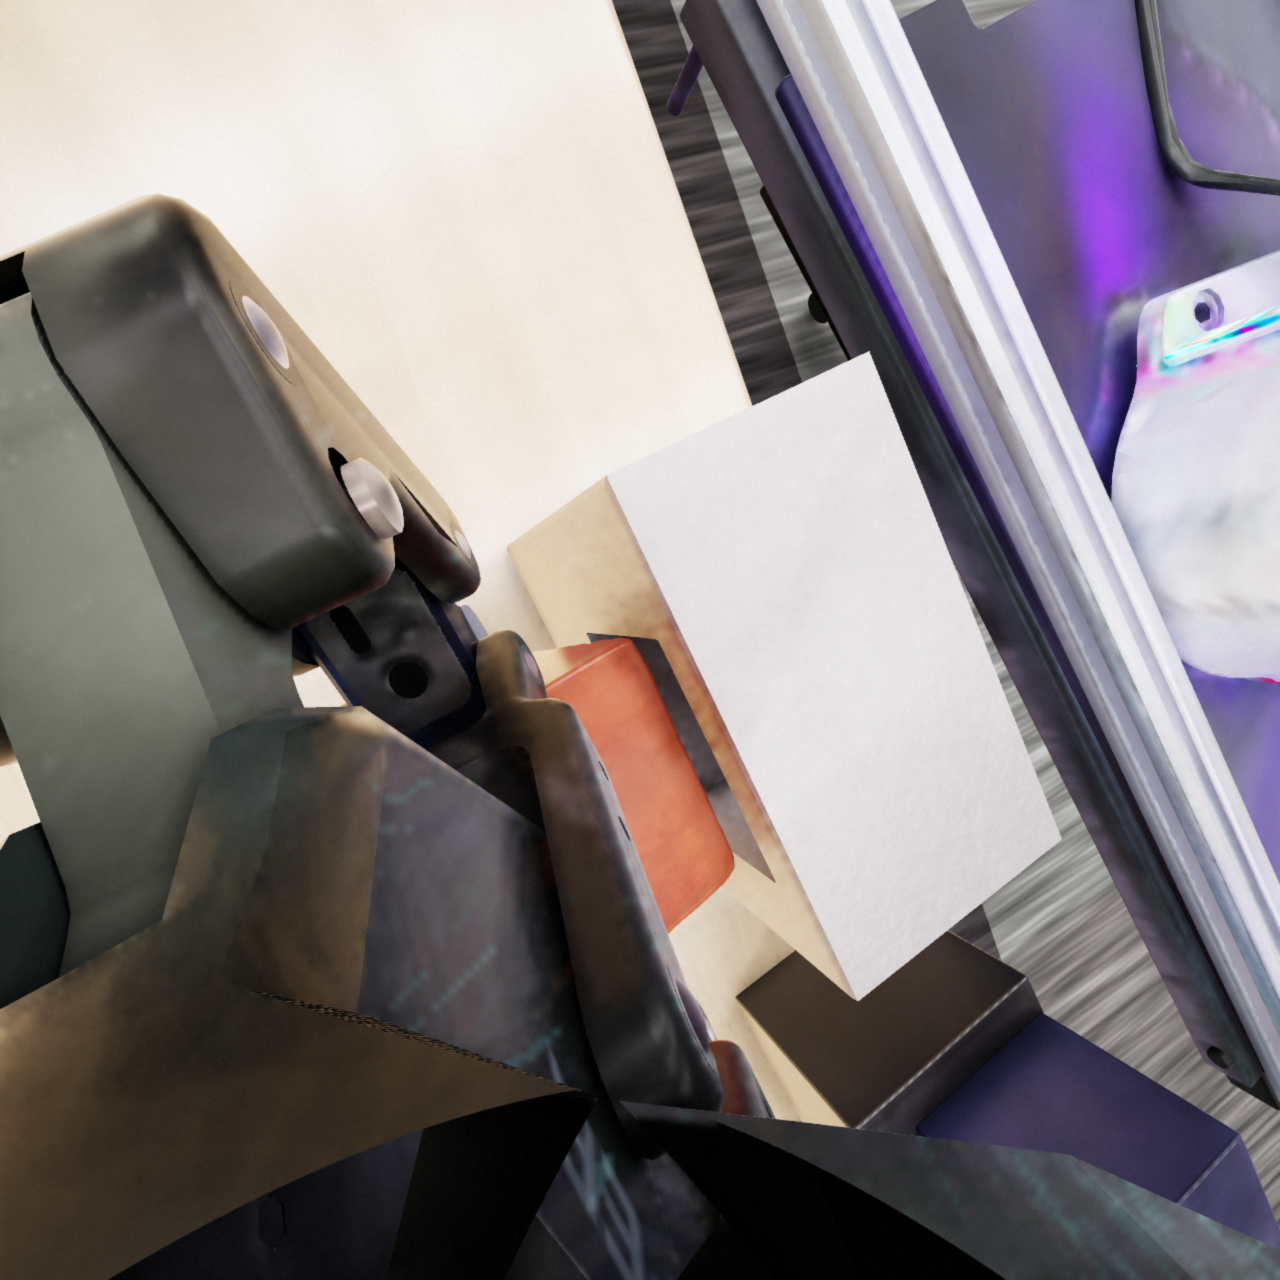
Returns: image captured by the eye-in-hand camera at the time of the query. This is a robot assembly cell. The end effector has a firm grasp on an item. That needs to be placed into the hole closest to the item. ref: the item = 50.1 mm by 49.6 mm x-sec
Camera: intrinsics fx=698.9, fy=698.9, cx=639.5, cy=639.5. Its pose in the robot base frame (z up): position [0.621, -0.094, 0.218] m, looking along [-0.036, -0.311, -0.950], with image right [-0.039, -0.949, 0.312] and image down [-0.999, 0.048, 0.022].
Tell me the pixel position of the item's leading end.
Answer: (622, 748)
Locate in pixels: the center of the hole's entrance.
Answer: (668, 741)
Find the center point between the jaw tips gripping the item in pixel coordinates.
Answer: (544, 789)
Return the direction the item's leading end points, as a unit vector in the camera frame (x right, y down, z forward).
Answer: [0.74, -0.43, 0.51]
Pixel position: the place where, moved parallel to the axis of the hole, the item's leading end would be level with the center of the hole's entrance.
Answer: (659, 726)
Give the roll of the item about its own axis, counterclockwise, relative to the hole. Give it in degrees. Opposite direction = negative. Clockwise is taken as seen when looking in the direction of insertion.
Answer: -0.2
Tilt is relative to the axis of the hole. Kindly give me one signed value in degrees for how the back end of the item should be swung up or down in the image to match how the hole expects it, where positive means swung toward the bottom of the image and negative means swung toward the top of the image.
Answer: -3.3°
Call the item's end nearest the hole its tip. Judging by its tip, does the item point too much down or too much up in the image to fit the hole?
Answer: up
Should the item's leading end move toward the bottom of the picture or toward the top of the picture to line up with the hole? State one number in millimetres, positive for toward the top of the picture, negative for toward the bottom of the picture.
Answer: -3.9
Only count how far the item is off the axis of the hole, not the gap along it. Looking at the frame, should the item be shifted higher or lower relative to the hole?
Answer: Lower
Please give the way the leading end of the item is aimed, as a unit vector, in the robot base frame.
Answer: [0.39, -0.88, -0.27]
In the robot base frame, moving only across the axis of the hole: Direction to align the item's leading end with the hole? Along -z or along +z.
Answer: +z
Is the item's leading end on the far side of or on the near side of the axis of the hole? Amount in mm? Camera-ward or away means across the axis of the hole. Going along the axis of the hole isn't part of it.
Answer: far side, 0.4 mm
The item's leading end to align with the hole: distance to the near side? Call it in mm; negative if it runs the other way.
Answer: +0.4
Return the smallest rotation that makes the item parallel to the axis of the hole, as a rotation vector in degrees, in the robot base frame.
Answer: [-14, -7, 1]
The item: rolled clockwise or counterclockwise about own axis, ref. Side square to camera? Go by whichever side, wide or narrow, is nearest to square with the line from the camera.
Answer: clockwise
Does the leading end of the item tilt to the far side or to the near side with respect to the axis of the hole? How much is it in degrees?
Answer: far side, 15.1°
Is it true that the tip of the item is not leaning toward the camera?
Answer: Yes
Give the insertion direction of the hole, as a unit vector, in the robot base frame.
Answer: [0.42, -0.91, 0.00]
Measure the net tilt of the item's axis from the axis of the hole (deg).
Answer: 15.5°
